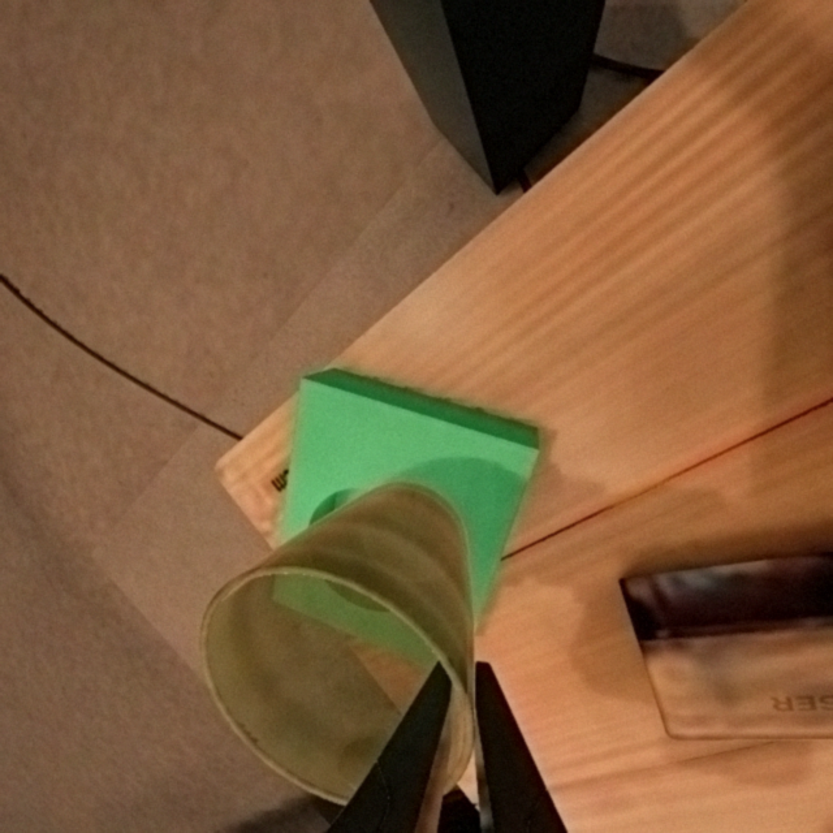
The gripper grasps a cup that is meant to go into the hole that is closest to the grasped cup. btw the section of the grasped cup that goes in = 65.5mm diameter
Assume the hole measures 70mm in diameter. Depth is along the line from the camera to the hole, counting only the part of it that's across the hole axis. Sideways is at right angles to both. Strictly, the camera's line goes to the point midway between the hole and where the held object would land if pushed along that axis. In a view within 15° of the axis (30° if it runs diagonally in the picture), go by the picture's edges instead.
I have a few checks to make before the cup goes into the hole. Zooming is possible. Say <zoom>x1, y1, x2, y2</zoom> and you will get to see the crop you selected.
<zoom>220, 410, 610, 800</zoom>
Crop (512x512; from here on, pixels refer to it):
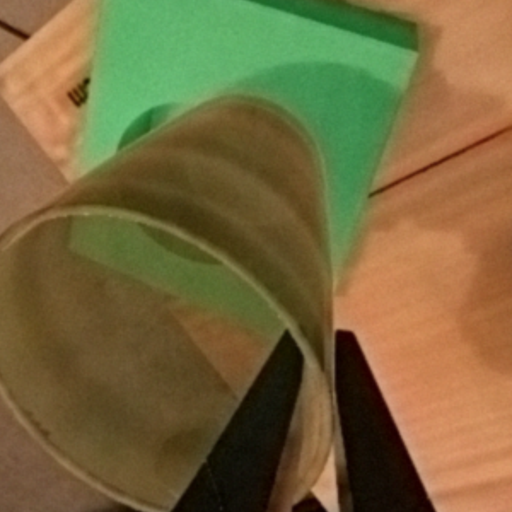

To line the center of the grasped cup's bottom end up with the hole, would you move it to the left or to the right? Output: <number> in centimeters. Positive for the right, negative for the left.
-1.17

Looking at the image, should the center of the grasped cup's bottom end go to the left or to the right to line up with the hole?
left

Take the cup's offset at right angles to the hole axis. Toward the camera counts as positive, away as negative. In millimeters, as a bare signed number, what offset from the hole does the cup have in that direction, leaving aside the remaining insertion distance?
26.0

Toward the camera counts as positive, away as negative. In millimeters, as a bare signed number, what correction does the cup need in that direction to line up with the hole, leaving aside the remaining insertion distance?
-26.0

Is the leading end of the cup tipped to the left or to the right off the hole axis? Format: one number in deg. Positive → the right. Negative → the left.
0

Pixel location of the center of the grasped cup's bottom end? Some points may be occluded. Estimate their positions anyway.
(249, 161)

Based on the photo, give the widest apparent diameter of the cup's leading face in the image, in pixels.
152 px

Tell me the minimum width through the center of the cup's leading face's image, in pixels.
125 px

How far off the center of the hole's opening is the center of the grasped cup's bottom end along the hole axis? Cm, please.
0.47 cm

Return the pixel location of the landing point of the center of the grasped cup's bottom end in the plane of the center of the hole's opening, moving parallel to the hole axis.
(253, 154)
